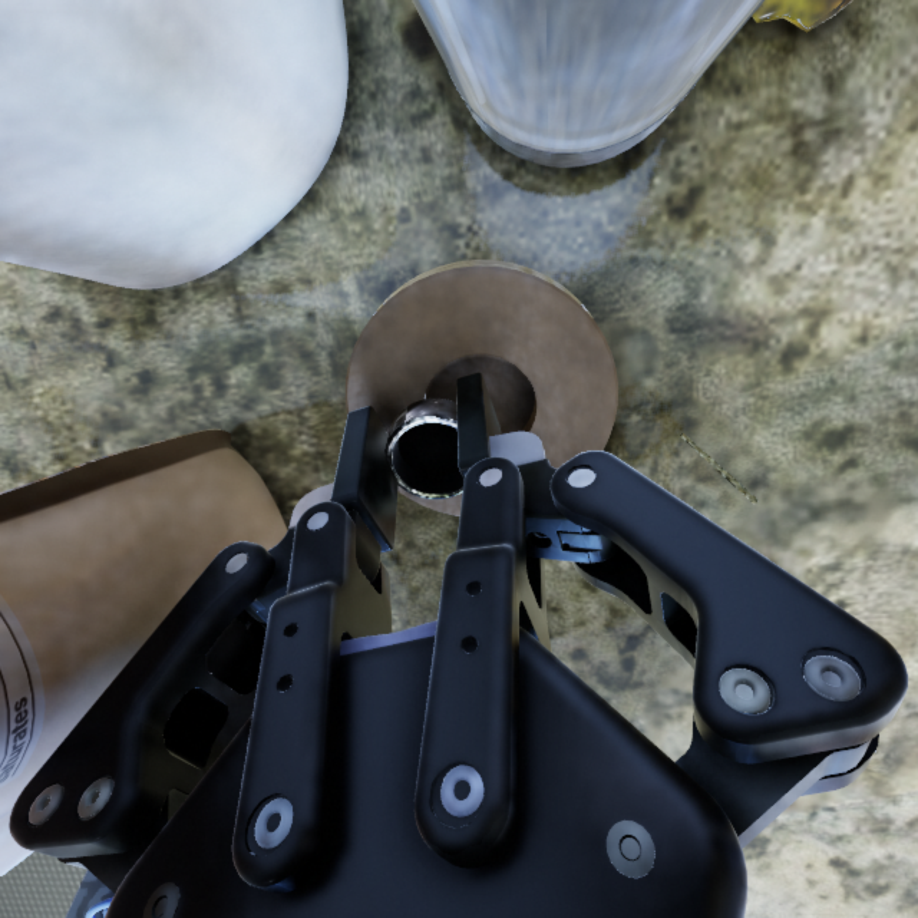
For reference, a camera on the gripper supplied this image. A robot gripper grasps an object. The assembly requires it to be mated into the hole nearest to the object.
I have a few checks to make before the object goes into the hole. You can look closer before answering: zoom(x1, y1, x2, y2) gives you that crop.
zoom(260, 210, 600, 550)
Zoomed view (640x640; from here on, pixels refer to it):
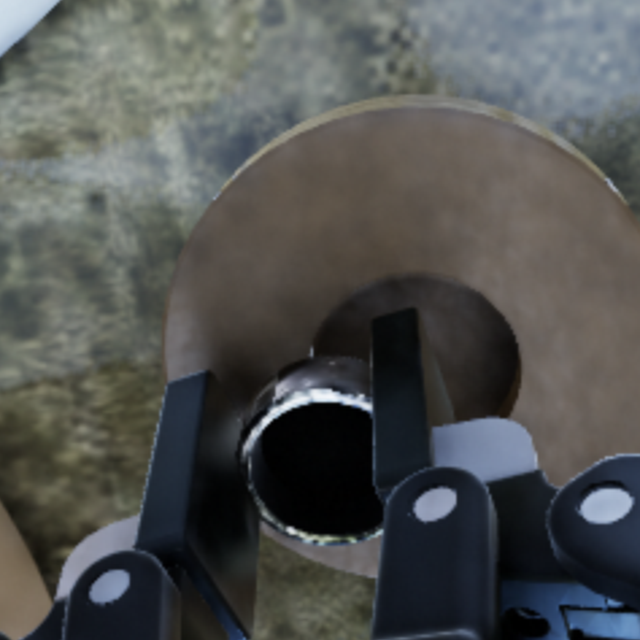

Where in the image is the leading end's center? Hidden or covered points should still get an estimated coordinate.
(332, 434)

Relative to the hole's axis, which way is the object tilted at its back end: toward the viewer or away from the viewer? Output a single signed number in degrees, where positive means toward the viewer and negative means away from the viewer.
-2

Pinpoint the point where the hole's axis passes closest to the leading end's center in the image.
(414, 383)

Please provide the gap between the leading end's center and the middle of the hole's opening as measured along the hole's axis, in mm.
2.7

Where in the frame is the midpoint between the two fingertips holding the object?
(315, 397)

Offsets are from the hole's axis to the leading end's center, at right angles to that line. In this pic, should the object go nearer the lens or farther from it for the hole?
Nearer

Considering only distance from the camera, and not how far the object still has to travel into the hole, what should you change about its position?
Move it closer to the camera

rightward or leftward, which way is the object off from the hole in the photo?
leftward

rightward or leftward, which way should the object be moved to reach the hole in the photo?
rightward

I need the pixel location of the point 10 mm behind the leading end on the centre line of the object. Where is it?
(328, 467)

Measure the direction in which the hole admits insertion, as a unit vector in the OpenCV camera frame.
[0.05, -0.50, 0.87]

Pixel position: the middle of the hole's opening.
(414, 375)

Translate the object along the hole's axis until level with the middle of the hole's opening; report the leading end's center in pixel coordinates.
(333, 426)

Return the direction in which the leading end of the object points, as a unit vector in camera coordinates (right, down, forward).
[0.01, -0.54, 0.84]

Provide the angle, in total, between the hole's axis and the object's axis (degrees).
3
